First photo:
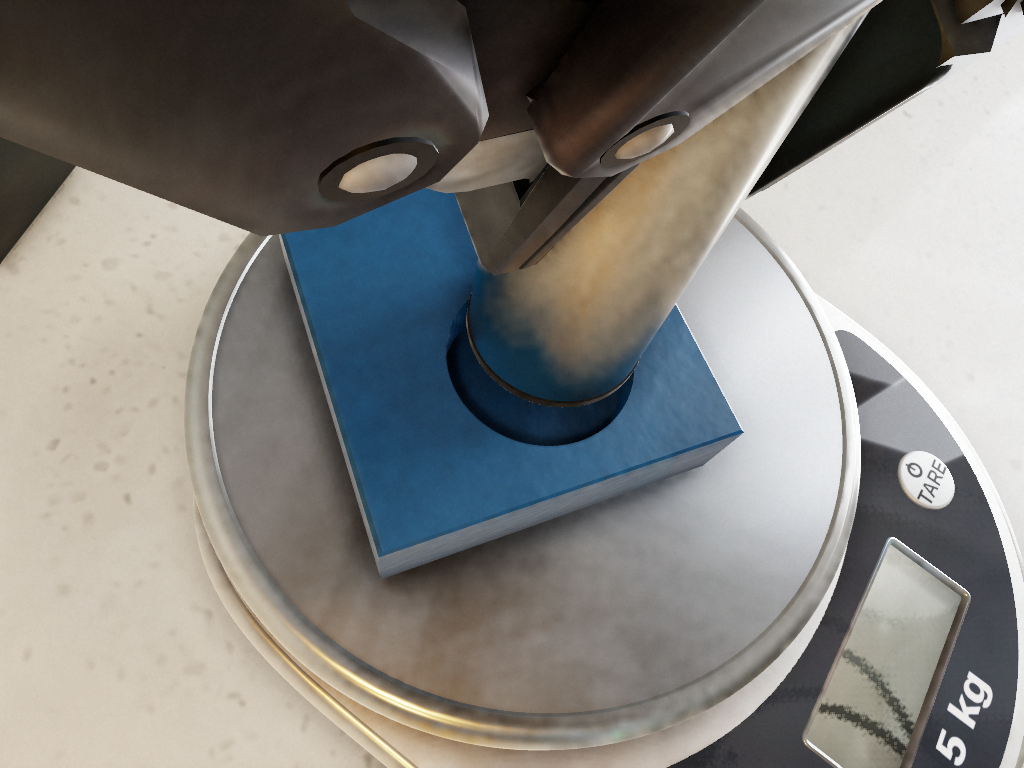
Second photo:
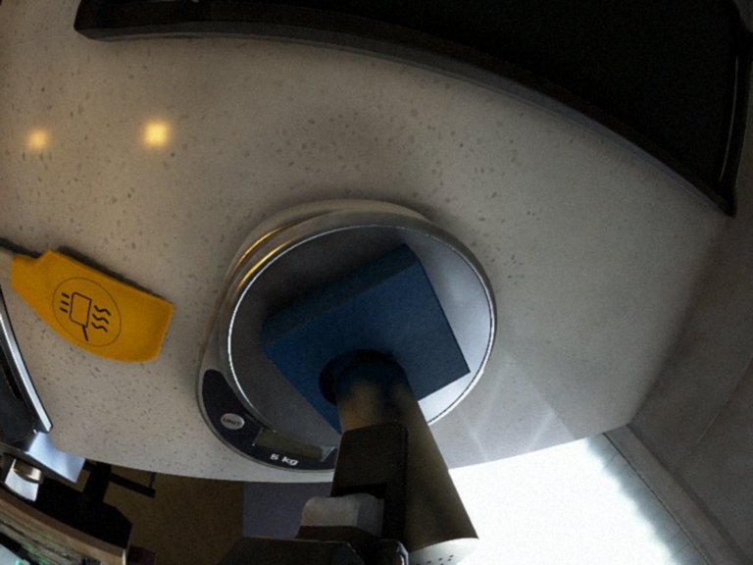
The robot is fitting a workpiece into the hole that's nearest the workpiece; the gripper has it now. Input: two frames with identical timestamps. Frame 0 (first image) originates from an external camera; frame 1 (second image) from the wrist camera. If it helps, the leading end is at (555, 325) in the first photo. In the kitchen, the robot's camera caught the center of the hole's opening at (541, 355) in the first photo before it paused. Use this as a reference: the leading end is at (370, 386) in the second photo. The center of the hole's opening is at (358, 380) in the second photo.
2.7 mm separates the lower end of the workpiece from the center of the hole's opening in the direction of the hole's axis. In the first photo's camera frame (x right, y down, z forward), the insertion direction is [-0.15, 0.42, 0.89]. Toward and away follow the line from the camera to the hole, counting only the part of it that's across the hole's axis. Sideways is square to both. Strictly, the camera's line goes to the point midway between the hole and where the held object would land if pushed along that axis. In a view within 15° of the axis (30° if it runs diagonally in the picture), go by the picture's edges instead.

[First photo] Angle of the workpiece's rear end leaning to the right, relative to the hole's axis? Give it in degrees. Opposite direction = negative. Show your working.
Leading end at (555, 325)
30 mm back along its center line: (596, 221)
If it were straight, that would be at (598, 222)
The difference has a component of 2.0 px to the left
At about 6.98 px/mm, that's 2.0 / 6.98 = 0.3 mm
Its rear end leans asin(0.3 / 30) = 1° that way, so its leading end points to the right
Final answer: -1

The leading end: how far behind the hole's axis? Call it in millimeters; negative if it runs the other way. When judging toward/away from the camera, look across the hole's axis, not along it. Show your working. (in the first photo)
The first photo: leading end at (555, 325), hole at (541, 355)
The second photo: leading end at (370, 386), hole at (358, 380)
Let g be the gap along the axis, d the offset away from the first photo's camera, and s the offset to the right in the first photo
s ≈ 0.2 mm
In the first photo it looks 6.0 mm out along the axis: 0.49 g + 0.87 d = 6.0
In the second photo it looks 4.8 mm across the axis (right is positive): 0.91 d - 0.41 s = 4.8
Solving: g = 2.7 mm, d = 5.4 mm
Final answer: 5.4
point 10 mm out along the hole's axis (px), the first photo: (552, 328)
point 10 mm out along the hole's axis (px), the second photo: (362, 396)
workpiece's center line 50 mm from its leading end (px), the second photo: (400, 480)
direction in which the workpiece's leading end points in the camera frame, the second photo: [-0.21, -0.41, 0.89]
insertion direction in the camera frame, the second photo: [-0.21, -0.42, 0.88]
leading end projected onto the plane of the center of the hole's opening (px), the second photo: (369, 382)
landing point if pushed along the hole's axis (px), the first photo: (552, 333)

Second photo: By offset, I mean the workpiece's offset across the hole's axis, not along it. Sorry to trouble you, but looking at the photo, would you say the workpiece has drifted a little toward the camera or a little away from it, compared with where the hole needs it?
away

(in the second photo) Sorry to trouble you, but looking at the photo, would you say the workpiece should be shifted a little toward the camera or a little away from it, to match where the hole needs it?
toward
